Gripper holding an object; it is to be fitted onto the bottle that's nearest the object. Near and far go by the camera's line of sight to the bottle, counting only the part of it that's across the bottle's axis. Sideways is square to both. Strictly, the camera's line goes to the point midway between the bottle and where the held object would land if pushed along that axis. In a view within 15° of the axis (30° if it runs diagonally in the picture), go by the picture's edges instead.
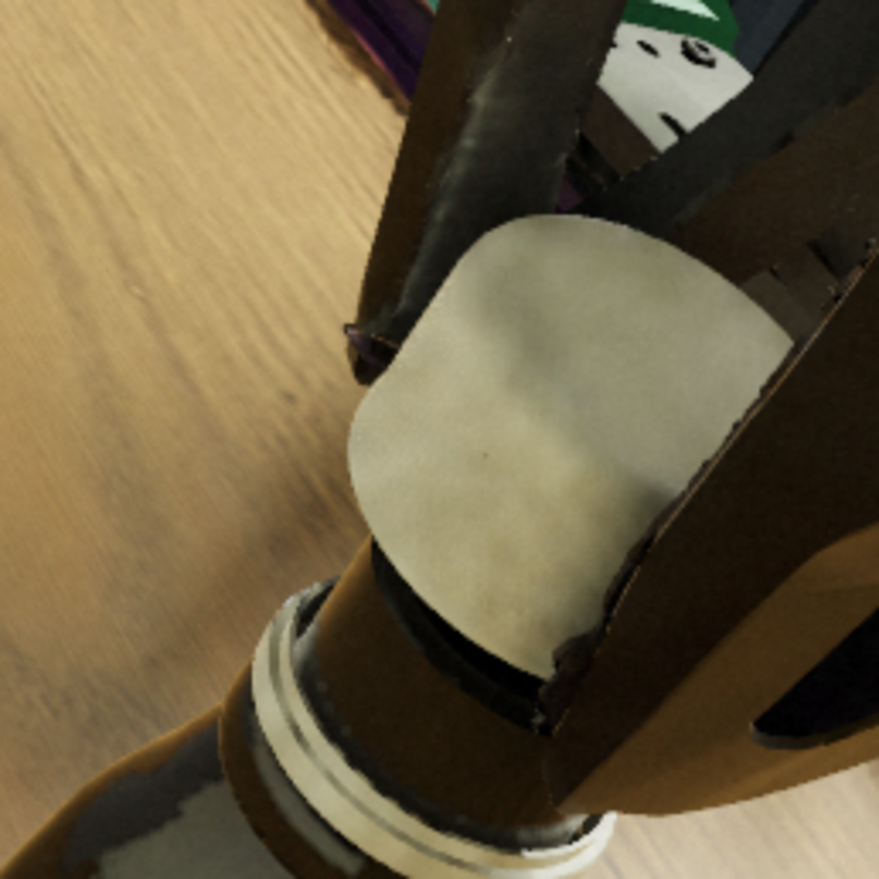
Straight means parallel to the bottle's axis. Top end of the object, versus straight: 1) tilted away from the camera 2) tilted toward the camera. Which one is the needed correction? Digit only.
1

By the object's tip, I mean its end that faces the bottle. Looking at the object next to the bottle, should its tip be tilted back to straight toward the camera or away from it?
Its tip should be tilted back toward the camera.
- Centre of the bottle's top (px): (529, 609)
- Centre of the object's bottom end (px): (543, 521)
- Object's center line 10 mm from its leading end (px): (617, 423)
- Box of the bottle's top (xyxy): [375, 486, 676, 743]
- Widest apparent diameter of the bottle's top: 350 px
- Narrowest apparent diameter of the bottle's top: 181 px
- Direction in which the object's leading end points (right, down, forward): [-0.43, 0.65, 0.63]
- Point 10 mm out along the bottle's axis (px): (604, 507)
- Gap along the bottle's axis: 6.4 mm
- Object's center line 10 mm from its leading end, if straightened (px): (621, 414)
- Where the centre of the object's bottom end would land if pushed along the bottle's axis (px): (496, 586)
